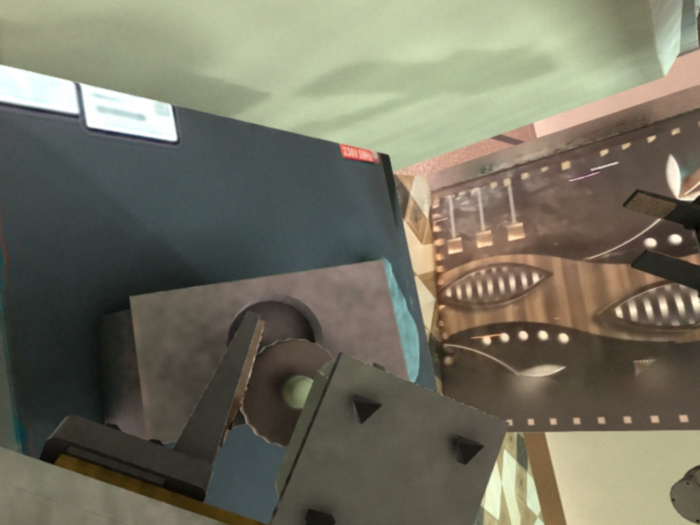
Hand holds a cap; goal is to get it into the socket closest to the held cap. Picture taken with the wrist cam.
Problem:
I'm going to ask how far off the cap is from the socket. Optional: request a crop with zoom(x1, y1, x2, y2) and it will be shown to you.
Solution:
zoom(100, 155, 470, 525)
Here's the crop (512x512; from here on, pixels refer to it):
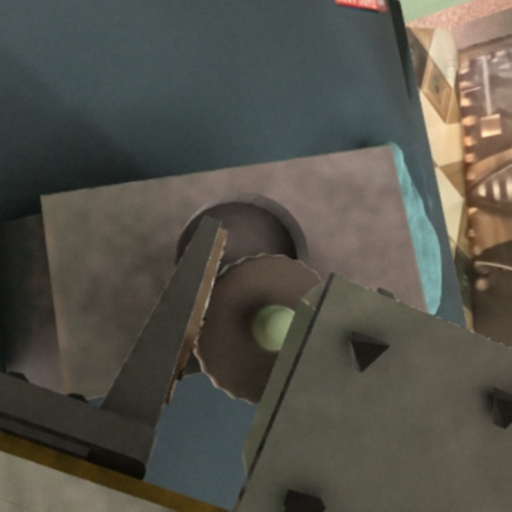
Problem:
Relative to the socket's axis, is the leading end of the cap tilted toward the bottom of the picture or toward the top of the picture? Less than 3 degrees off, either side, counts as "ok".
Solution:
ok
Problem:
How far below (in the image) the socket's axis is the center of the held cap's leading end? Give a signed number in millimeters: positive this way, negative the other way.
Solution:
18.5
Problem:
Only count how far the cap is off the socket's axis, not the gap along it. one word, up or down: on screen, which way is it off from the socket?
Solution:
down
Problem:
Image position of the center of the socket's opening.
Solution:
(243, 258)
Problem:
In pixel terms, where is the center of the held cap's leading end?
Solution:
(263, 327)
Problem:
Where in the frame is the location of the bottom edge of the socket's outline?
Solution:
(241, 327)
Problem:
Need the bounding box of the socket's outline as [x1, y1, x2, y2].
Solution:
[175, 192, 308, 326]
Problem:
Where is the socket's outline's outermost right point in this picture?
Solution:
(309, 260)
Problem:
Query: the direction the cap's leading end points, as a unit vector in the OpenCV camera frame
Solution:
[-0.28, 0.23, 0.93]
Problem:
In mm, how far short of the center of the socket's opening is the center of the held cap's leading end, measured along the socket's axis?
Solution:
Hard to tell from nearly end-on: about 10 to 31 mm. A look from the side would help.
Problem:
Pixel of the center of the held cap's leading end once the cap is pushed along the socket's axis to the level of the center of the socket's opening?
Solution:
(254, 327)
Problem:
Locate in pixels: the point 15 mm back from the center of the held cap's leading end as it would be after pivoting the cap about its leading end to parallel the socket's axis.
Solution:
(274, 326)
